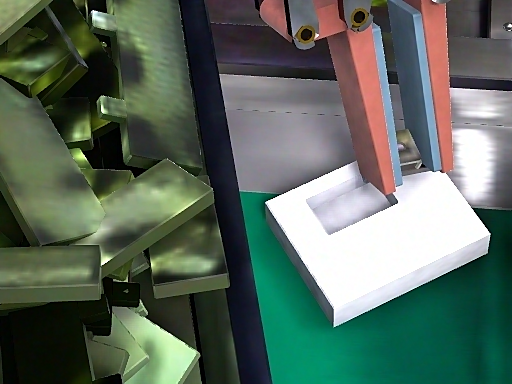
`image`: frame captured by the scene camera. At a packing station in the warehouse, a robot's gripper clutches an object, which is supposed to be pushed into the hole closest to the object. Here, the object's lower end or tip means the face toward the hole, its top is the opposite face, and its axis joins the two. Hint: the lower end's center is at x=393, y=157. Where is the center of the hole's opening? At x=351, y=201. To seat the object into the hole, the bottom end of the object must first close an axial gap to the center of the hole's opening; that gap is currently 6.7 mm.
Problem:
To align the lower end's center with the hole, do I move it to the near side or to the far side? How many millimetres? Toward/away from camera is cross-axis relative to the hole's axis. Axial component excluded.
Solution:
Near side, 15.2 mm

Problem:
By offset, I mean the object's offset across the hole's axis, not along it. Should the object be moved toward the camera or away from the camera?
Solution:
toward the camera

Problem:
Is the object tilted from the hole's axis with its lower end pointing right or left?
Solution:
Left

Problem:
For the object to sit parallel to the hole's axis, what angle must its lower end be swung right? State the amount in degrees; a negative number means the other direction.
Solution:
11

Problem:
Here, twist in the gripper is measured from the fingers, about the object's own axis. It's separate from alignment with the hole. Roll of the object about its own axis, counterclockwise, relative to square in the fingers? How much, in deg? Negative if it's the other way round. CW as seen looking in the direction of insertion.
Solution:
-9

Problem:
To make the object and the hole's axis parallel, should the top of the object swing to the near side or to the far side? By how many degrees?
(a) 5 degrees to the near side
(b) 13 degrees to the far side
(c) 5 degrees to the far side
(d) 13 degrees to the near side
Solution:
b

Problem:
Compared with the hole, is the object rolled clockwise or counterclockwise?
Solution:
Clockwise

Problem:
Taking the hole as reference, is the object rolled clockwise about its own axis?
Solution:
Yes

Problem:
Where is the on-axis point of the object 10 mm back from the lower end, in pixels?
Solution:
x=399, y=146

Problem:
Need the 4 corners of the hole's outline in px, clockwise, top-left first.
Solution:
x=304, y=199, x=374, y=167, x=399, y=202, x=328, y=235

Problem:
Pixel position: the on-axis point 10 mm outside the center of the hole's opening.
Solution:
x=352, y=185

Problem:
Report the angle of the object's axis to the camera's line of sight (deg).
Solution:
26 degrees

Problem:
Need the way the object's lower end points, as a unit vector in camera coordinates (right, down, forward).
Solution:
[-0.13, 0.35, 0.93]

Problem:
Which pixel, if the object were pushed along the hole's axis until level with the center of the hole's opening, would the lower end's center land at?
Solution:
x=393, y=168
